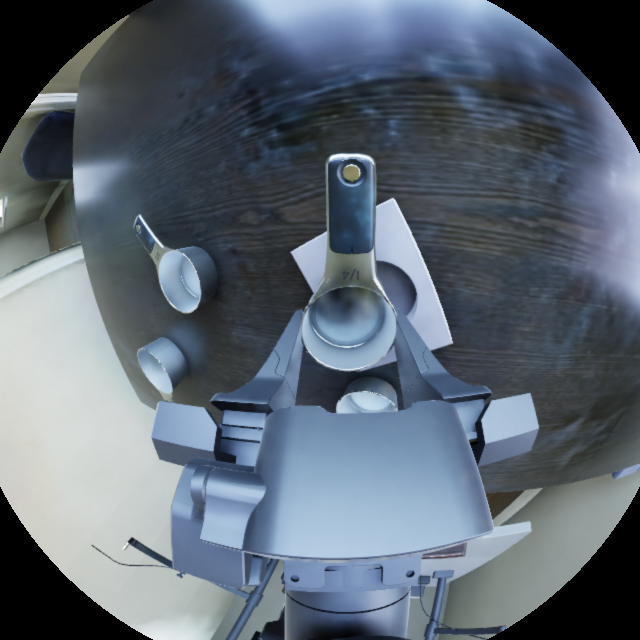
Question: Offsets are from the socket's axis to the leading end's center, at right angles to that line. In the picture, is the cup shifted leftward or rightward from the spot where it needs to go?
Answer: It's shifted leftward.
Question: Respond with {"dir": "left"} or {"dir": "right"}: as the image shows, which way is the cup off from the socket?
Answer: {"dir": "left"}
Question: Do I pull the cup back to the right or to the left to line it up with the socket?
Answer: right
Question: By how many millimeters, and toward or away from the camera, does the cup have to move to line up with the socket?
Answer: 12.3 mm toward the camera.
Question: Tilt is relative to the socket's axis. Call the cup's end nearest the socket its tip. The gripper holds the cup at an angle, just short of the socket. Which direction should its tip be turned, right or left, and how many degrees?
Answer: Right, 15.5 degrees
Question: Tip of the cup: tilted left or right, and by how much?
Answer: Left by 15.5°
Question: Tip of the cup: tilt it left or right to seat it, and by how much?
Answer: Right by 15.5°
